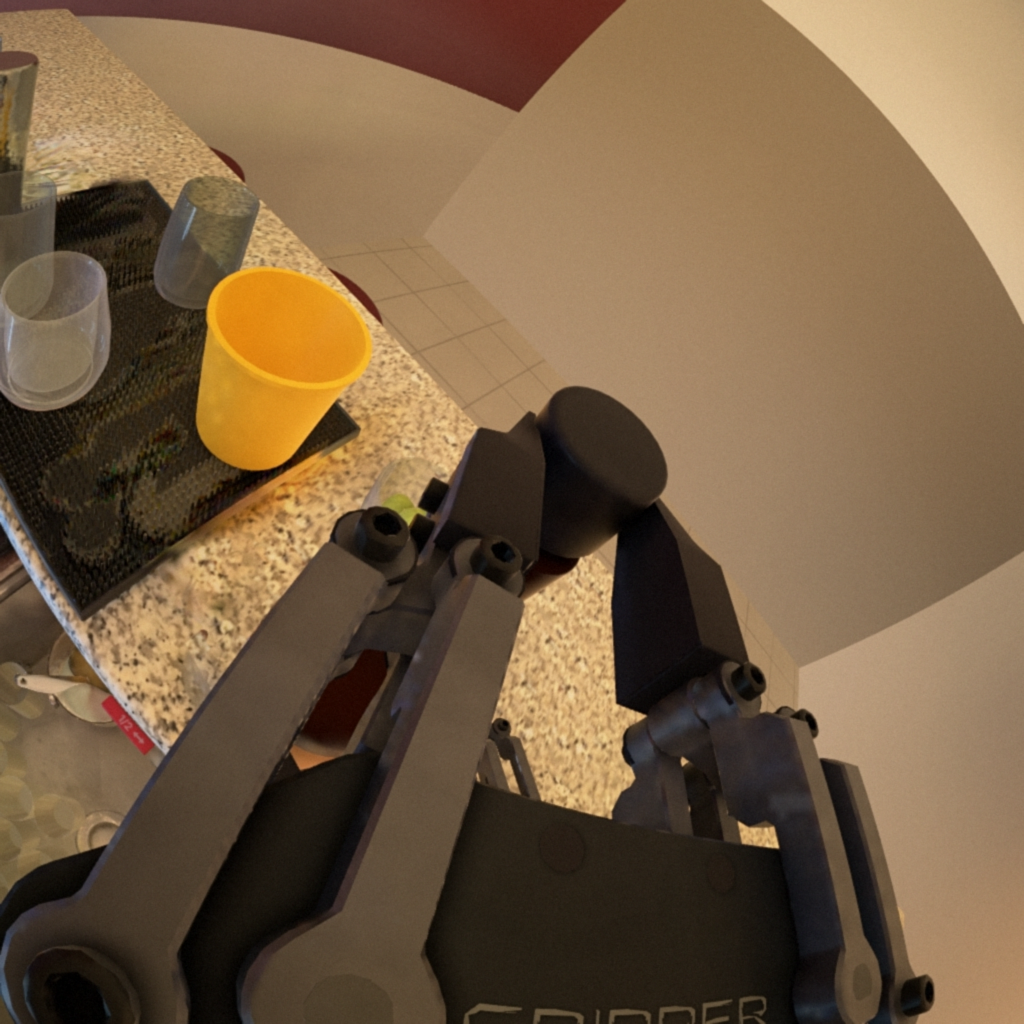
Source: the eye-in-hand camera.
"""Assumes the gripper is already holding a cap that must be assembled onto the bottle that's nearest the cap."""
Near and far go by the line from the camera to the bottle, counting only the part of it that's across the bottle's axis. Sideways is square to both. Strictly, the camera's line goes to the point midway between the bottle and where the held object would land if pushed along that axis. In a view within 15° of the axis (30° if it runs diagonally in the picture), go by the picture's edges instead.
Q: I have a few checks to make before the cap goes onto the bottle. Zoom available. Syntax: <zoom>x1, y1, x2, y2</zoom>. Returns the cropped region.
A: <zoom>460, 350, 700, 590</zoom>
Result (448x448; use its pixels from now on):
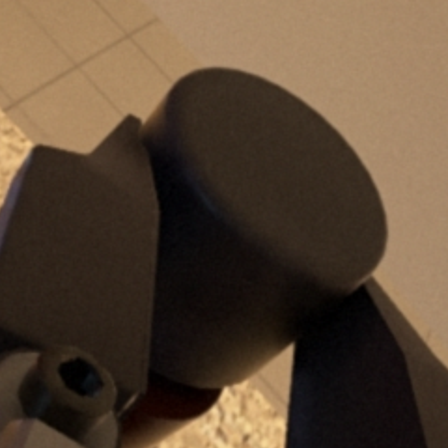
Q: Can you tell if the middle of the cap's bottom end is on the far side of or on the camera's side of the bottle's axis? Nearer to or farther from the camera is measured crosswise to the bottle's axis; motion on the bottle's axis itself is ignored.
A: far side
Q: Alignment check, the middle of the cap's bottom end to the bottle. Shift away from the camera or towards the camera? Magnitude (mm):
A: towards, 4.4 mm
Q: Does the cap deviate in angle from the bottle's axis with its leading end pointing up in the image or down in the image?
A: down
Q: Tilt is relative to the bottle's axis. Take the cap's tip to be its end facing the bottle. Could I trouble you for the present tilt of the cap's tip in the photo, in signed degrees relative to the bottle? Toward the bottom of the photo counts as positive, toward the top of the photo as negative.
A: +7.2°
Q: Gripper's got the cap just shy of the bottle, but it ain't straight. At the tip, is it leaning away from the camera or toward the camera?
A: Away
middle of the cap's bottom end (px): [176, 281]
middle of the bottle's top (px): [150, 316]
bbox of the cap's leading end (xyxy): [67, 186, 273, 388]
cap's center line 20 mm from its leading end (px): [267, 184]
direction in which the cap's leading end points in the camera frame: [-0.47, 0.54, 0.70]
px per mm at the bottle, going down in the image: 8.0
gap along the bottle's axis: 3.2 mm
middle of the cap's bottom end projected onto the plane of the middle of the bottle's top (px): [160, 294]
